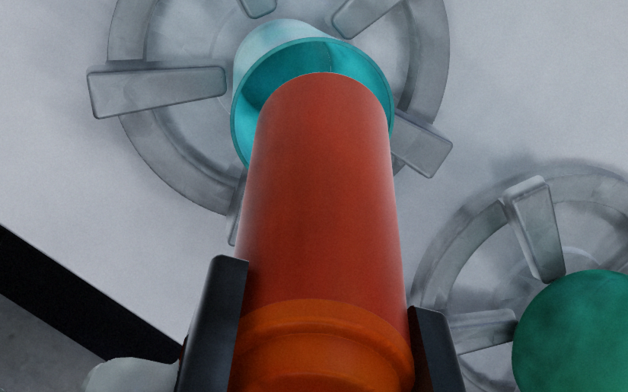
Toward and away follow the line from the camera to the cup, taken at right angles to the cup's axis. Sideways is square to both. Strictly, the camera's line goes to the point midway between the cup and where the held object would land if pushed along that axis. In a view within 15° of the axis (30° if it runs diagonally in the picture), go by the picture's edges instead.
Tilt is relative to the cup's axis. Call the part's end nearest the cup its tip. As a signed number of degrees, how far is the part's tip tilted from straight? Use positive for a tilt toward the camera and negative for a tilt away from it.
+5°
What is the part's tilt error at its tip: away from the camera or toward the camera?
The tip is off by 5° toward the camera.
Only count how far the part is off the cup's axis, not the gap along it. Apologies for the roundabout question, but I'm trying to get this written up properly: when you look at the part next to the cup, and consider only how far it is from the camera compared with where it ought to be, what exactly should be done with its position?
Move it farther from the camera
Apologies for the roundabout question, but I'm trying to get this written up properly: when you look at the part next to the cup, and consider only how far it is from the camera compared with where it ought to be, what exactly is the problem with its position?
It's too close to the camera
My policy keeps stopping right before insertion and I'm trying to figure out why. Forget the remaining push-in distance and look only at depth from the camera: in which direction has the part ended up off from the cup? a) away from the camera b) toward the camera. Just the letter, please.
b
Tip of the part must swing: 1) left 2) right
1
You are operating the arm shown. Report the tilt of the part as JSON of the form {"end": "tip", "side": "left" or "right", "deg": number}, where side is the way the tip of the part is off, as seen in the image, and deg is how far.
{"end": "tip", "side": "right", "deg": 13}
